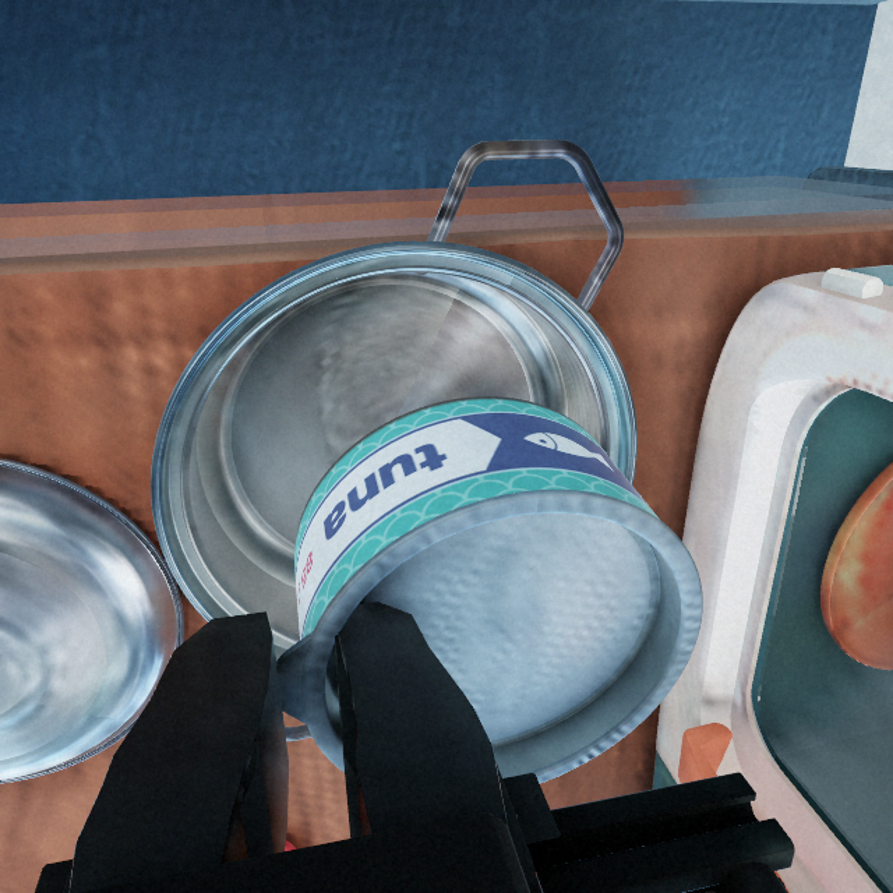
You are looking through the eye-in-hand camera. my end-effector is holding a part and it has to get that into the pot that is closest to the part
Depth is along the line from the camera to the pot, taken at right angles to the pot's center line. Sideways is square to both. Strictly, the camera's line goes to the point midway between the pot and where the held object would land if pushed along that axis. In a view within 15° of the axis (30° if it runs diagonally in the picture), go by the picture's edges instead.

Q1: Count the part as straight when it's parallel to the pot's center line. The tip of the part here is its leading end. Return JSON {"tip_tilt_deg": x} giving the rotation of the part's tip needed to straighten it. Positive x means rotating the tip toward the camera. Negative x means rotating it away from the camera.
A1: {"tip_tilt_deg": -5}

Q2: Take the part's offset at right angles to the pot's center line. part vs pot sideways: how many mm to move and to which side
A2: 4.5 mm, left

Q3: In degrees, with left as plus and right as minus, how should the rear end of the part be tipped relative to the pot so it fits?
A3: -3°

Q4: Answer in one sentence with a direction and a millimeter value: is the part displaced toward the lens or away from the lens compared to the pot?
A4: It is displaced 7.0 mm away from the lens.
